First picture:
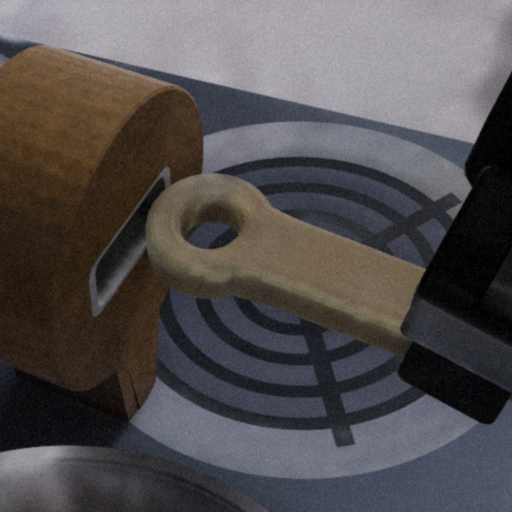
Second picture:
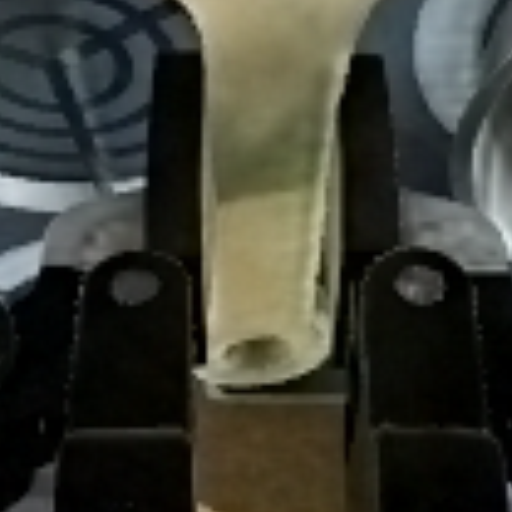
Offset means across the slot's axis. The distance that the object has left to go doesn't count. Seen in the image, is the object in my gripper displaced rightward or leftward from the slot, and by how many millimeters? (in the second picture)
Leftward, 9 mm
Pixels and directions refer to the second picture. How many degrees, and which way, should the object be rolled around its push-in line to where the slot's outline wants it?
7° clockwise.
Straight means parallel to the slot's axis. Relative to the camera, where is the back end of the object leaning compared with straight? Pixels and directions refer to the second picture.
Away from the camera
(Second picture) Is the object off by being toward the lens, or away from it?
Toward the lens, 2 mm.
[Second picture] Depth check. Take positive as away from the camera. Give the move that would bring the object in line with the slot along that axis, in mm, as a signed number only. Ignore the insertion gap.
+2
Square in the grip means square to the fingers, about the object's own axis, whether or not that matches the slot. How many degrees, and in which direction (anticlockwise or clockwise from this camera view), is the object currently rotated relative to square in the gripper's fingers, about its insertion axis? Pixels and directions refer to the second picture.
7°, anticlockwise
